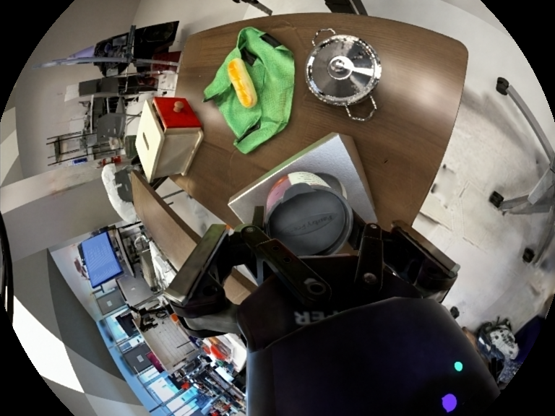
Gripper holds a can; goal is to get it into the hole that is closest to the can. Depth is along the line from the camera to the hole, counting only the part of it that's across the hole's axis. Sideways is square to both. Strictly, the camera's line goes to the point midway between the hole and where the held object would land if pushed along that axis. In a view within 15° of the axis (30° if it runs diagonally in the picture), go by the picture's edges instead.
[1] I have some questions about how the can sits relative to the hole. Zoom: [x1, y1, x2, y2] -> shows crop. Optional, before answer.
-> [220, 90, 390, 260]
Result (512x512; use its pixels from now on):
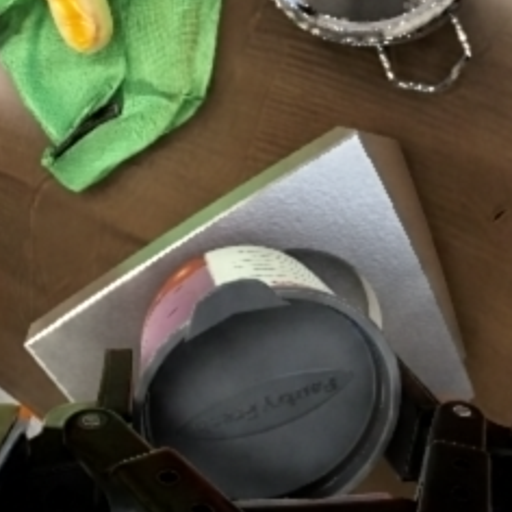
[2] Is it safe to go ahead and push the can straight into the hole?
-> Not yet. Shift the can 13.8 mm right and 12.1 mm away from the camera. Then push it straight in.
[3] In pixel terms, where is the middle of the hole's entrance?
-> [290, 345]
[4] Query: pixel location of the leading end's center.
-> [239, 339]
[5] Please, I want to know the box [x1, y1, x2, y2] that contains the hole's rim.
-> [192, 248, 381, 429]
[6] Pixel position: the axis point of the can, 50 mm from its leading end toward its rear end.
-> [270, 420]
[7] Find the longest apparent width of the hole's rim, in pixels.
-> 197 px
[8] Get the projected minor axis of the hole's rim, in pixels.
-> 172 px
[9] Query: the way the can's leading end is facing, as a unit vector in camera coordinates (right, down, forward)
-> [-0.05, -0.41, 0.91]
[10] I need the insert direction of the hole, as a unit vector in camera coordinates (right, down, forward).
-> [-0.08, -0.42, 0.90]
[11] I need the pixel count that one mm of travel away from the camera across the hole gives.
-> 2.7
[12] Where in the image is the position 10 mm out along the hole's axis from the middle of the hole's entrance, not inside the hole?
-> [298, 358]
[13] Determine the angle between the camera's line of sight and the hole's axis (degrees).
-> 28.6 deg
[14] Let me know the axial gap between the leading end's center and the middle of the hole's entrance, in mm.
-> 2.9 mm
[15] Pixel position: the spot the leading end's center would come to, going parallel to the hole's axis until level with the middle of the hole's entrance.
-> [237, 335]
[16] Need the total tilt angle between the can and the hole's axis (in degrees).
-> 1.5 deg
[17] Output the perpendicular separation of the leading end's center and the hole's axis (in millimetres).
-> 18.3 mm
